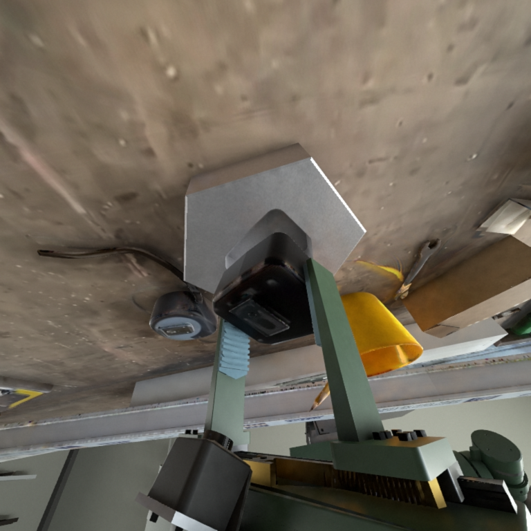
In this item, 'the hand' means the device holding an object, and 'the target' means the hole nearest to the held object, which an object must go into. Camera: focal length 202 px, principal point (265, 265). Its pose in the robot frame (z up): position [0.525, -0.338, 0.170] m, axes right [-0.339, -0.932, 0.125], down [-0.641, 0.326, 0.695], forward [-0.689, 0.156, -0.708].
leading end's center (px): (274, 283)
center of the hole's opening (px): (271, 257)
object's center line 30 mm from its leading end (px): (268, 316)
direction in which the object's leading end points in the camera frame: [0.16, -0.67, 0.73]
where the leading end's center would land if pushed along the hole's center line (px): (268, 253)
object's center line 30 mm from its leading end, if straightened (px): (281, 317)
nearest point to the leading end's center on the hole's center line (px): (278, 287)

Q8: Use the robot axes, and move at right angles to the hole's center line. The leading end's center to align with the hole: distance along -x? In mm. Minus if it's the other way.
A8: 5.9

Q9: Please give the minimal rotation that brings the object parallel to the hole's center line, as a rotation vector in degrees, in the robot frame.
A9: [15, -7, 0]

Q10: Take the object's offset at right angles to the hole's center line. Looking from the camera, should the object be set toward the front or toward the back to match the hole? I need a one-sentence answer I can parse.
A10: It should be set toward the back.

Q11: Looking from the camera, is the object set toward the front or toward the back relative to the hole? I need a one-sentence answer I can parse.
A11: It is set toward the front.

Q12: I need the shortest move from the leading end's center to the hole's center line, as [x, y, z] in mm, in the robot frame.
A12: [-5.9, -1.0, 0.0]

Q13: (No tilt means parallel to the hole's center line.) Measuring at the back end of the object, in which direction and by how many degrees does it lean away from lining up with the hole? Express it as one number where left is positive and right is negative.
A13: +16°

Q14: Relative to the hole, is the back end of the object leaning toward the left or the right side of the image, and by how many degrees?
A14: Toward the left side, 16 degrees

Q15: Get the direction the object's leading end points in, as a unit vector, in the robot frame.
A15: [-0.13, -0.25, -0.96]

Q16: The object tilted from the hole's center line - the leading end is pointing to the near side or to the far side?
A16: far side

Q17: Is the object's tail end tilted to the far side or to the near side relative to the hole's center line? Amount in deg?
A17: near side, 5 degrees
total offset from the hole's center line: 5.9 mm
